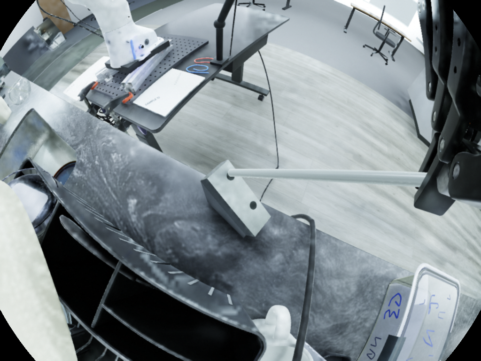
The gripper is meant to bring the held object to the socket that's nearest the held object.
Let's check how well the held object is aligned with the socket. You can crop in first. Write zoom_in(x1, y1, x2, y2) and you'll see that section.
zoom_in(180, 120, 280, 220)
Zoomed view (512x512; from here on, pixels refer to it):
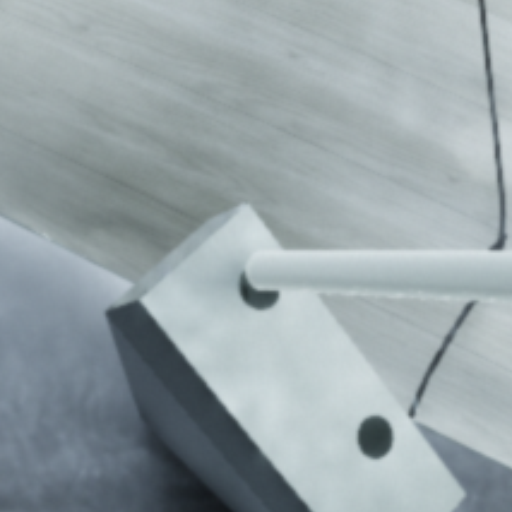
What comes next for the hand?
Swing the held object's back end 11° up in the image and 5° toward the camera, pivoting on its leading end. Shift the held object 3.0 mm down in the image and 1.3 mm away from the camera. Then slide it straight in.
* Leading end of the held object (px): x=261, y=270
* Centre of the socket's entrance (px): x=259, y=286
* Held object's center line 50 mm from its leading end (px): x=451, y=275
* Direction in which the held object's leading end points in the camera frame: [-0.64, -0.05, 0.77]
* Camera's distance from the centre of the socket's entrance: 19.5 cm
